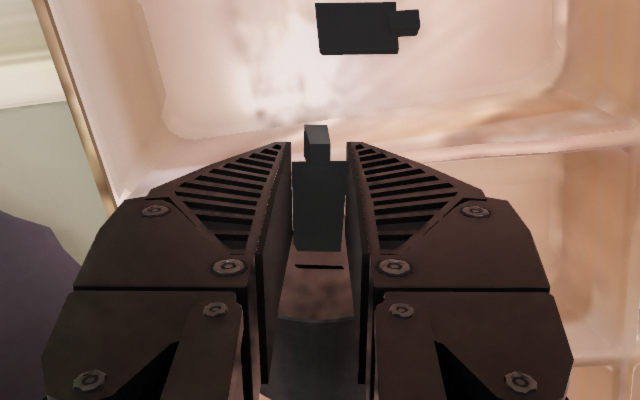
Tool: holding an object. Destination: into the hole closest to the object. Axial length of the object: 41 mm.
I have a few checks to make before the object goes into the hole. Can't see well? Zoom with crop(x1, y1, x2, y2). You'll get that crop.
crop(200, 50, 500, 350)
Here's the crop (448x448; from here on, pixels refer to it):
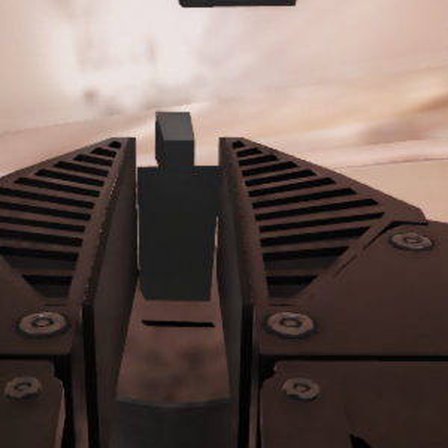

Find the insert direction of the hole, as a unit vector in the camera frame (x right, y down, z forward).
[0.00, 0.92, 0.40]

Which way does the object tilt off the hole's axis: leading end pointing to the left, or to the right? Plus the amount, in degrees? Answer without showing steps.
1 deg left

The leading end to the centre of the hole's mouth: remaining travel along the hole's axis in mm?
6.2 mm

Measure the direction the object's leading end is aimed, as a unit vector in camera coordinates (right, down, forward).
[-0.01, 0.80, 0.60]

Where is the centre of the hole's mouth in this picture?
[178, 324]

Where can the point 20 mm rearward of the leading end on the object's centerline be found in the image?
[176, 220]

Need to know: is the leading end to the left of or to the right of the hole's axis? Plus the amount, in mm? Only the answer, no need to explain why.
0.5 mm left

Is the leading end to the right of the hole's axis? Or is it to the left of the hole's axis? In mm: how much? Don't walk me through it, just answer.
0.5 mm left

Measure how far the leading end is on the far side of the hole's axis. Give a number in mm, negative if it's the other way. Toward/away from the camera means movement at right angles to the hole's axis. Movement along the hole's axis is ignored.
-2.0

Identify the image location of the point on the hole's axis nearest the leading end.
[178, 297]

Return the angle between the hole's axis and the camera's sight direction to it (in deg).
59

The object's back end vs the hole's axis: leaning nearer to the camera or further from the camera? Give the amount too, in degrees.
13 deg nearer

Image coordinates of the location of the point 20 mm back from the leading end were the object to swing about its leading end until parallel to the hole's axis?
[175, 207]

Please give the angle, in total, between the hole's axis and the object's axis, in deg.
13
